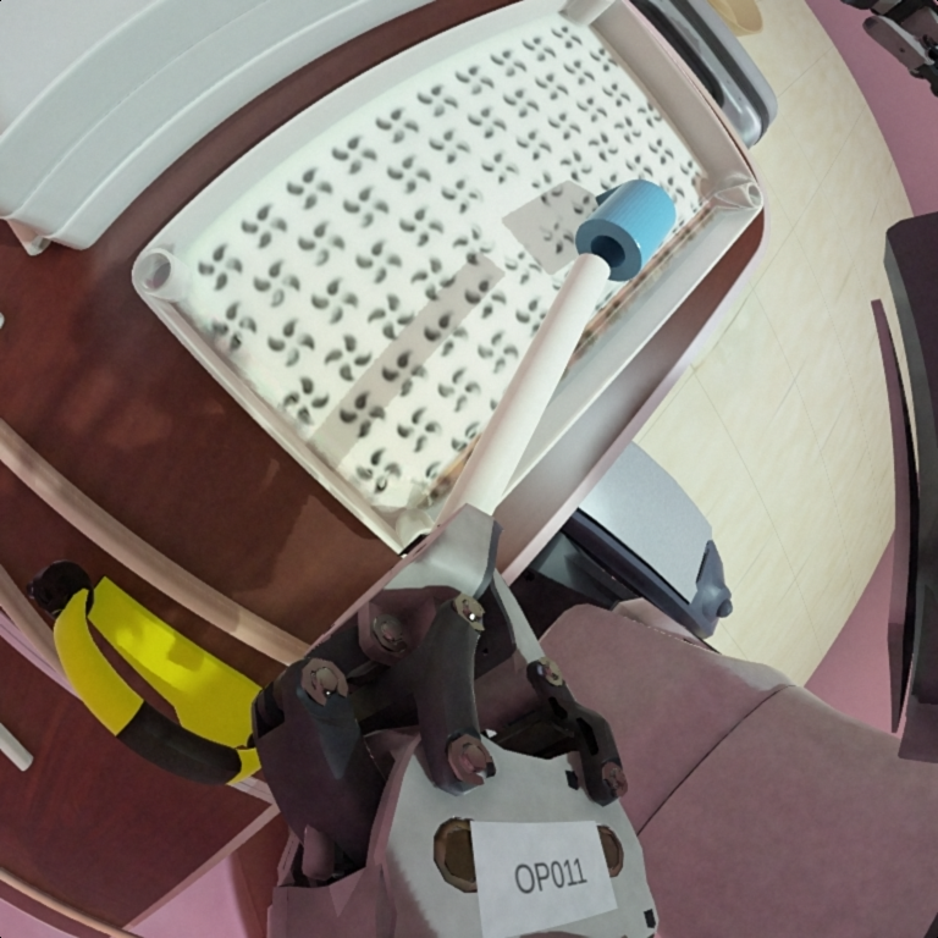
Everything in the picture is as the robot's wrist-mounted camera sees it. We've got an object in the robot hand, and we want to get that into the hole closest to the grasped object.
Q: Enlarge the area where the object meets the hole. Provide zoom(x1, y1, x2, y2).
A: zoom(490, 220, 650, 380)
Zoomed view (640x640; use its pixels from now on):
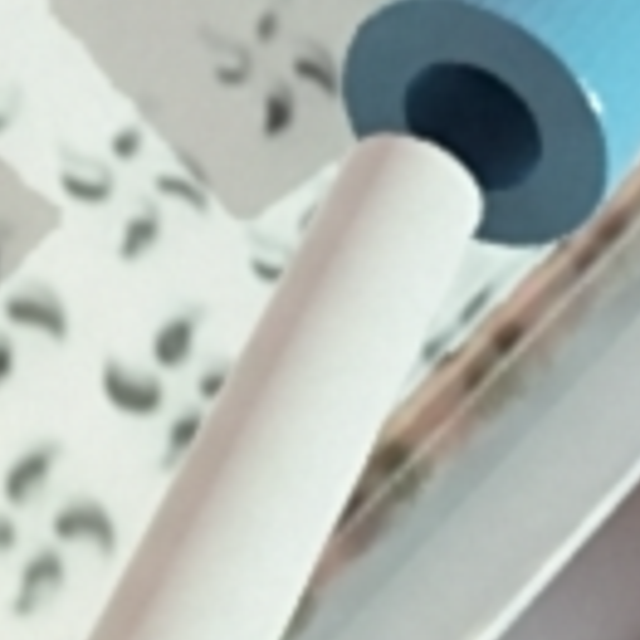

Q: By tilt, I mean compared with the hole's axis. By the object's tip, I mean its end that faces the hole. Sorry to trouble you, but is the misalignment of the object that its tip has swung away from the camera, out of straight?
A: No

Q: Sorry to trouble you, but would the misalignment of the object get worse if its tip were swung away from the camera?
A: No

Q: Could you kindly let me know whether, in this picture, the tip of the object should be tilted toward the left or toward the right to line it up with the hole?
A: The tip should be tilted toward the right.

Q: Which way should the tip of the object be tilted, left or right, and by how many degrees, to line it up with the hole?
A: Right, 10 degrees

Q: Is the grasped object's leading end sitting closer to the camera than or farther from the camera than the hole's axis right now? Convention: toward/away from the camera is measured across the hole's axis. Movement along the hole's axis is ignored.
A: Closer

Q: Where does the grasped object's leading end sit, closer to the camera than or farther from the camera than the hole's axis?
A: Closer

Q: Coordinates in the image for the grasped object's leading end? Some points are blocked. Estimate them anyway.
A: (411, 188)

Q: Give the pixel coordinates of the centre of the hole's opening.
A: (471, 127)

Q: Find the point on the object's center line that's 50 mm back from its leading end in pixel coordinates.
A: (227, 552)

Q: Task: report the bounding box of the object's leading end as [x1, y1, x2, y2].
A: [343, 134, 480, 240]

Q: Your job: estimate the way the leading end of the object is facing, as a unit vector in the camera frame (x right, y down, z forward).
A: [0.46, -0.87, 0.20]

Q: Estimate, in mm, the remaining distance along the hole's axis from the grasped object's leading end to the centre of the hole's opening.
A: 17.9 mm

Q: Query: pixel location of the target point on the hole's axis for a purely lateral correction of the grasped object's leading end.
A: (400, 209)

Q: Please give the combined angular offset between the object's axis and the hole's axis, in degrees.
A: 11 degrees
